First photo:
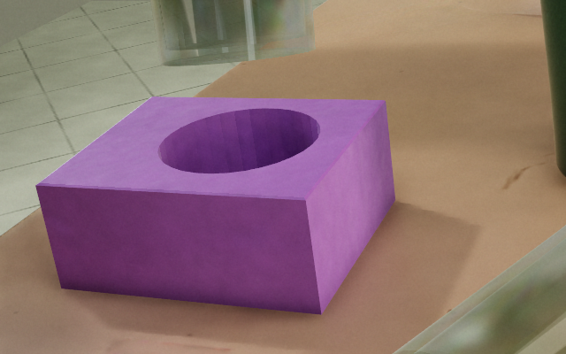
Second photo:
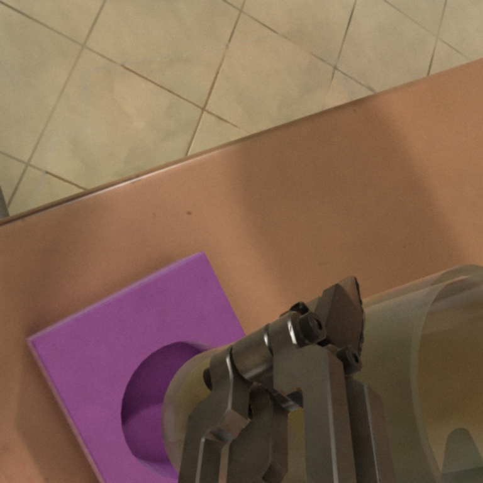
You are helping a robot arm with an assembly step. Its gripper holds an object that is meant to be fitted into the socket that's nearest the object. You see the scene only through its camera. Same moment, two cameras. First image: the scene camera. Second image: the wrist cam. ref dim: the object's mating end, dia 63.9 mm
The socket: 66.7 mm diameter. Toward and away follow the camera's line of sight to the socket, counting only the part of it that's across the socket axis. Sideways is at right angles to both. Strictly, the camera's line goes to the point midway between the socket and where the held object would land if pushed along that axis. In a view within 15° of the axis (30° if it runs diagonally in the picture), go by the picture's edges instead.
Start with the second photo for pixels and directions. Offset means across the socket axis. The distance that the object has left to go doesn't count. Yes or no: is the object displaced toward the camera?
No
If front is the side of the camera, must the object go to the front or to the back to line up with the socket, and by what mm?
To the front, 5.2 mm.
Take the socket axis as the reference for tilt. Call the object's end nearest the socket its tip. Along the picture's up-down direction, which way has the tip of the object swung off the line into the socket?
Downward
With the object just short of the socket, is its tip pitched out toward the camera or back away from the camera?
Out toward the camera
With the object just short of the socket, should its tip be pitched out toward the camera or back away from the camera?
Back away from the camera
